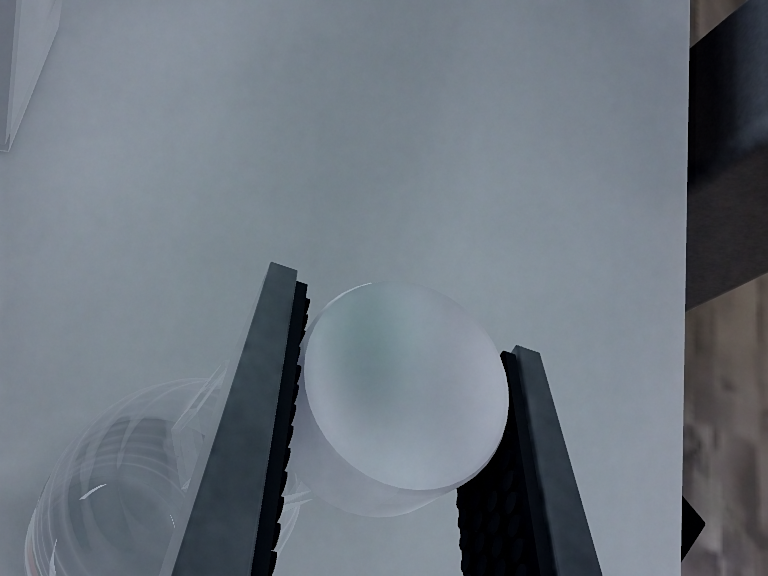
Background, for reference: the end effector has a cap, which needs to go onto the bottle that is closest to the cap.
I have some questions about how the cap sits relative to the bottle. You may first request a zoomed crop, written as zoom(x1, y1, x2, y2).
zoom(80, 156, 500, 576)
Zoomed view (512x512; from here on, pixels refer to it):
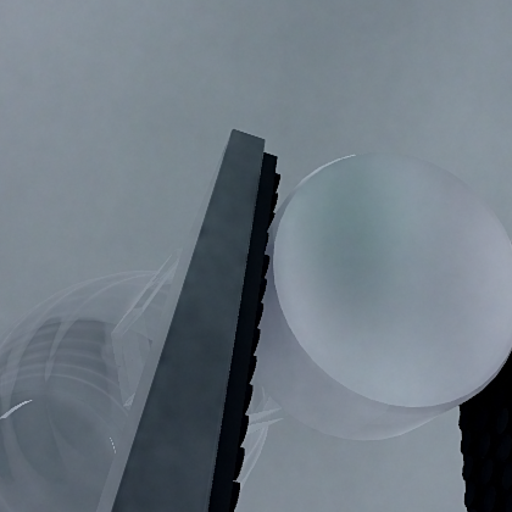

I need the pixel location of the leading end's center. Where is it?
(352, 318)

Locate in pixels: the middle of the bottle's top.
(229, 333)

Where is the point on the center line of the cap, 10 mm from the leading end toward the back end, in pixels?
(378, 295)

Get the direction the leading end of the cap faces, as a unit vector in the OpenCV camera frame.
[-0.34, 0.42, 0.84]

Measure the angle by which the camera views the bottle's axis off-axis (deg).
21

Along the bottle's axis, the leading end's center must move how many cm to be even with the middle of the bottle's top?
1.3 cm

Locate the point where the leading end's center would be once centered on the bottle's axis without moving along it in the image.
(258, 311)

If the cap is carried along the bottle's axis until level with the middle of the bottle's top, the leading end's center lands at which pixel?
(317, 339)

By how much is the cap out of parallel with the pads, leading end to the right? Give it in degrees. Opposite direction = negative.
0

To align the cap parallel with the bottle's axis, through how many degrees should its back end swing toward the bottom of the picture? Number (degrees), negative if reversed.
3
